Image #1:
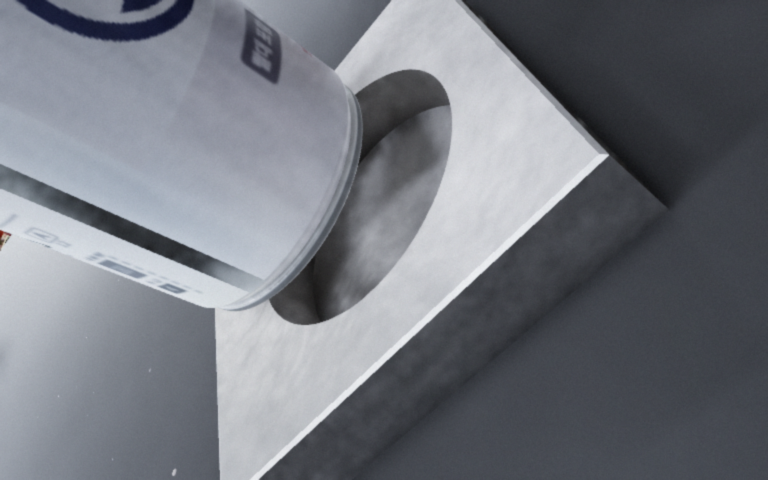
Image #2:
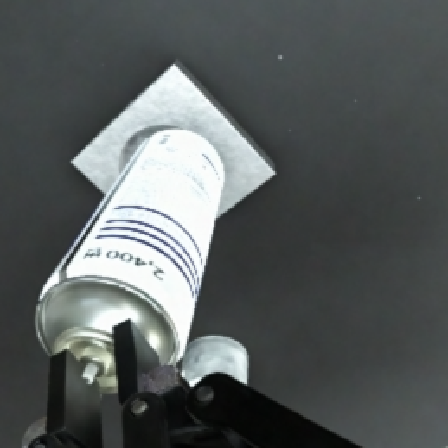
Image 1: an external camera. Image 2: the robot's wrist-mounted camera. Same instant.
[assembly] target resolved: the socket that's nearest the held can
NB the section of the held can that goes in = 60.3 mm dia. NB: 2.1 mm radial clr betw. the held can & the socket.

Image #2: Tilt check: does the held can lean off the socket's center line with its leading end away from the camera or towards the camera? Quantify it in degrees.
0°

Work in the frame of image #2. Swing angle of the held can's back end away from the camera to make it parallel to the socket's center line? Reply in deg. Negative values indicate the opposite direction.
0

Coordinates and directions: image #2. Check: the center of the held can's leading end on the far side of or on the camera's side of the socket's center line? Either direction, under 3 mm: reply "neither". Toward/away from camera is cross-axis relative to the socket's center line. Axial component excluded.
camera's side

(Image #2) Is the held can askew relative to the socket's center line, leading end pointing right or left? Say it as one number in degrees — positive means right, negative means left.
4

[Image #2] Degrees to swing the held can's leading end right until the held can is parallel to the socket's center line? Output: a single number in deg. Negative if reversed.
-4

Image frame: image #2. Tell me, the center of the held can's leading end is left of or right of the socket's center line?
right
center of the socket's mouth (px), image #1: x=346, y=191
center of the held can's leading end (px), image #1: x=276, y=192
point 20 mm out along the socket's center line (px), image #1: x=275, y=149
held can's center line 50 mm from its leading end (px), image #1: x=58, y=72
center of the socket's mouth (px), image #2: x=164, y=169
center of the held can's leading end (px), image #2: x=178, y=170
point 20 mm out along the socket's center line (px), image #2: x=160, y=181
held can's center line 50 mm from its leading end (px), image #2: x=164, y=204
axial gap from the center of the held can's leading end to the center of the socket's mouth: 11.4 mm
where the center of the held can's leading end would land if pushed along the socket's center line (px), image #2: x=180, y=163
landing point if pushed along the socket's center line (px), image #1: x=314, y=213

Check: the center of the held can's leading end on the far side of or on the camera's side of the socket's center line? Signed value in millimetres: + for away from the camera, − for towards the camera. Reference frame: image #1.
8.3

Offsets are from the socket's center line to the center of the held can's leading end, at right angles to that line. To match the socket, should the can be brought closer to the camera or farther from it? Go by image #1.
Closer
